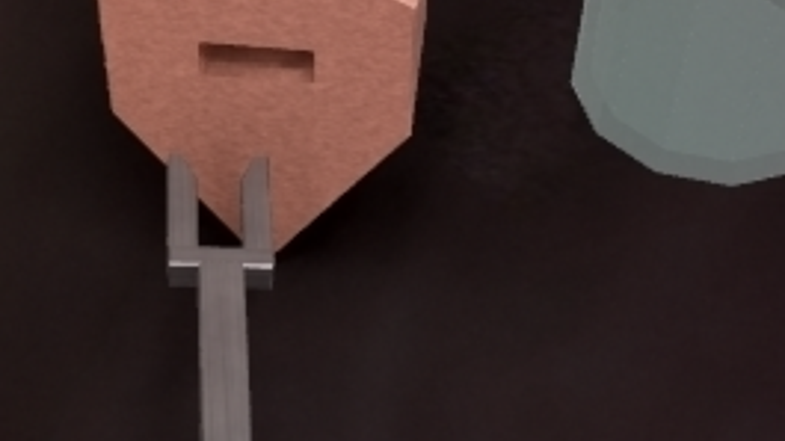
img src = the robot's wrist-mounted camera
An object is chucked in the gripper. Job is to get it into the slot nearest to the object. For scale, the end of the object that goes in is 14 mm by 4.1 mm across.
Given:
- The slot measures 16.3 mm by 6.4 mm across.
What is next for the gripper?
Tilt the object's tail end 9.0° to the left and 7.6° away from the viewer, pivoting on its leading end. Twist it 5.5° anticlockwise, as seen from its tail end. Shift the object 2.5 mm to the right and 9.1 mm toward the viewer. Then guide it straight in.
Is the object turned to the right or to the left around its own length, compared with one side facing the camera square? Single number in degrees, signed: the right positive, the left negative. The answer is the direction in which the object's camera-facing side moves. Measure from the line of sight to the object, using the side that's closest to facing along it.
4.6
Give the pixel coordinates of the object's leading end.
[217, 164]
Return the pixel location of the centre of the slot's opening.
[256, 63]
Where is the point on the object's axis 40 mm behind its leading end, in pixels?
[223, 377]
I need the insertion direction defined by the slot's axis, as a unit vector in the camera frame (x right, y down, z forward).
[0.15, -0.79, 0.59]
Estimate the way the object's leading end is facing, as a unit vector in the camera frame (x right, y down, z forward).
[-0.03, -0.73, 0.68]
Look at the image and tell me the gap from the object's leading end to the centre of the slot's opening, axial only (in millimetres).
11.8 mm
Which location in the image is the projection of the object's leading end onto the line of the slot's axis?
[244, 124]
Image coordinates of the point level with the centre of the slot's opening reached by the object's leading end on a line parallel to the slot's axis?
[230, 103]
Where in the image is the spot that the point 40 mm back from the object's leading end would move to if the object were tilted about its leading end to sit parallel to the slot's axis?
[168, 396]
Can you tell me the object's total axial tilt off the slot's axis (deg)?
11.8°
